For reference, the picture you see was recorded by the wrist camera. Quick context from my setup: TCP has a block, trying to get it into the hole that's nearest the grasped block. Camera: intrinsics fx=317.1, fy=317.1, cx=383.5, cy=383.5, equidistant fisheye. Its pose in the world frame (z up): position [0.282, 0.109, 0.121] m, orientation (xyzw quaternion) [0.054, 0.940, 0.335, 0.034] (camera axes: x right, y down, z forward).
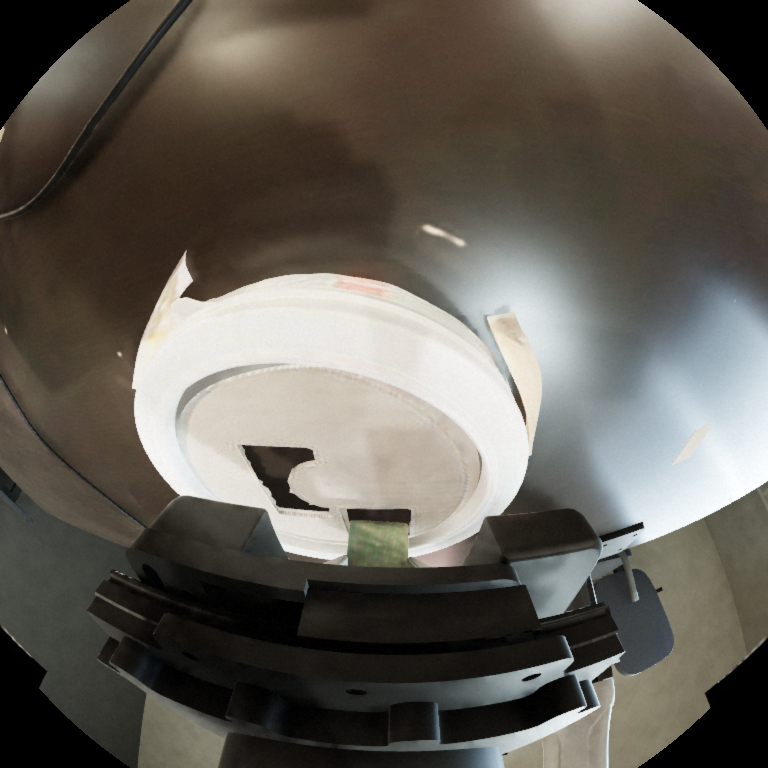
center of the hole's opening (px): (377, 523)
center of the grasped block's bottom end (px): (377, 531)
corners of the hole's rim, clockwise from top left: (338, 508), (411, 508), (410, 535), (348, 535)
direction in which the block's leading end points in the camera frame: [0.03, -0.63, 0.78]
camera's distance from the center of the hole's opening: 17.8 cm
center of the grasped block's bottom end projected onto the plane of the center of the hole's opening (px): (378, 526)
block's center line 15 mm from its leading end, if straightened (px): (376, 556)

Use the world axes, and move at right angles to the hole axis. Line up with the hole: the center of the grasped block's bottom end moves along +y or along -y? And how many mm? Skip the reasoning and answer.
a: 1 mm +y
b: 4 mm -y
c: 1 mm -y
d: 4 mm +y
b

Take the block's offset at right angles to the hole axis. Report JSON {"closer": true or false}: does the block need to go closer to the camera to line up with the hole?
{"closer": true}

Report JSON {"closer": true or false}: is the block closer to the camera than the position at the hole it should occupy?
{"closer": false}

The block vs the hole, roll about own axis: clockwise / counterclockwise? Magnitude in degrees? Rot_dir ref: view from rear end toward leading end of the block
7° clockwise

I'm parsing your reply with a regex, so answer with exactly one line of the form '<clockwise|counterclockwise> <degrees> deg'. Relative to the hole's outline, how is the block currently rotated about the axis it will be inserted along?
clockwise 7 deg

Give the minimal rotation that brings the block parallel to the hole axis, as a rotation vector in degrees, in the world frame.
[0, 0, 0]

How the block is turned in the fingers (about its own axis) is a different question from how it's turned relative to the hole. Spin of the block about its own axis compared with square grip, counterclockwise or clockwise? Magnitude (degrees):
2° clockwise

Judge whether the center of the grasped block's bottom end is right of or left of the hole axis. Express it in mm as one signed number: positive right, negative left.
0
